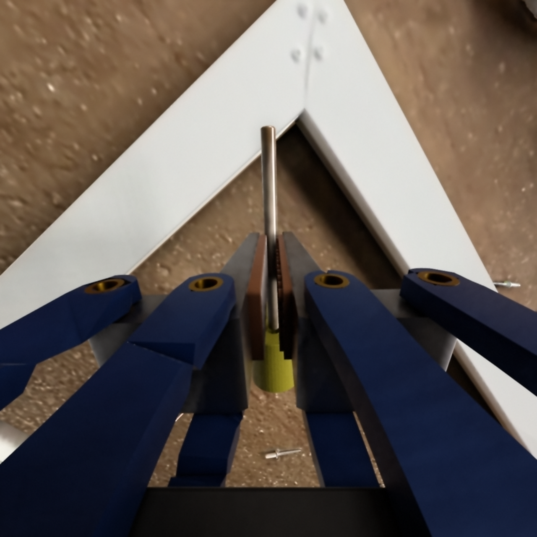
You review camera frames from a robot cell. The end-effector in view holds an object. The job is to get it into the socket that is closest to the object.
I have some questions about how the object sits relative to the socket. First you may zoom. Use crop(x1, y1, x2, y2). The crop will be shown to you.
crop(240, 260, 340, 360)
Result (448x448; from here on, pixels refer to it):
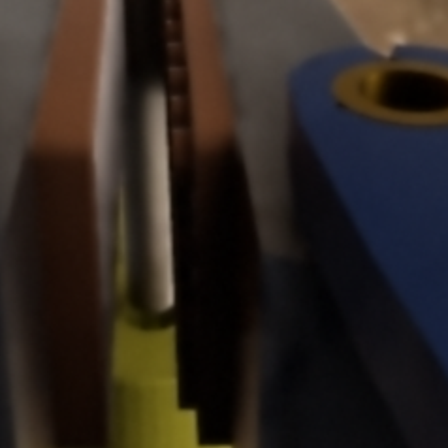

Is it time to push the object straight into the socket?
Not yet. Tilt the object's rear end 3.4° away from the camera, pivoting on its leading end. Then push it straight in.

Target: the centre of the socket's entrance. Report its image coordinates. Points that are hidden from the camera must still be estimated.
(152, 313)

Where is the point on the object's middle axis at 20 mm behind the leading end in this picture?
(146, 142)

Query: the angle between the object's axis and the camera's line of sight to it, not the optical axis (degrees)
56.0

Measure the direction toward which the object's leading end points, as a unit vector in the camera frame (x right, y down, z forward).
[0.03, 0.94, 0.33]

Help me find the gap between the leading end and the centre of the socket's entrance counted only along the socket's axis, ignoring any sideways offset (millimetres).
1.8

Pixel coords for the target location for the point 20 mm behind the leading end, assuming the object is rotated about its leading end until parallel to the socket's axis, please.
(145, 137)

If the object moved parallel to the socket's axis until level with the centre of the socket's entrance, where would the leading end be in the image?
(151, 314)
